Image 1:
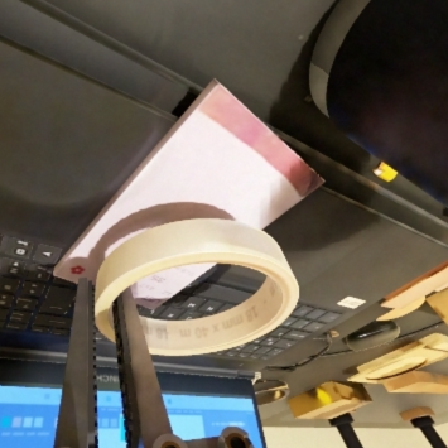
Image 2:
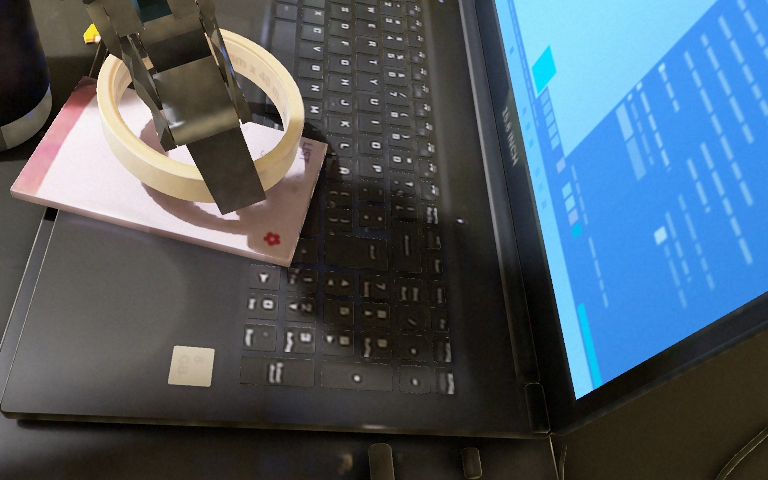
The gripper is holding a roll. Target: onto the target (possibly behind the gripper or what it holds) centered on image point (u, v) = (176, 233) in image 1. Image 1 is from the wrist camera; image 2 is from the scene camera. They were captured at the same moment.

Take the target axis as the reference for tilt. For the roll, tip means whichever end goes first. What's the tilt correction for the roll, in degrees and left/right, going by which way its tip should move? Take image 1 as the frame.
5° left
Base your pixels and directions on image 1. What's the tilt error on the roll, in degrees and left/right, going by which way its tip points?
5° right
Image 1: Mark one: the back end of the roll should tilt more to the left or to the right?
right
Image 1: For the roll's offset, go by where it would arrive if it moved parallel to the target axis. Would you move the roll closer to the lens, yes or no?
Yes
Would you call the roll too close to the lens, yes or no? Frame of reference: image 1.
No
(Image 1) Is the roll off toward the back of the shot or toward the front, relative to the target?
Toward the back
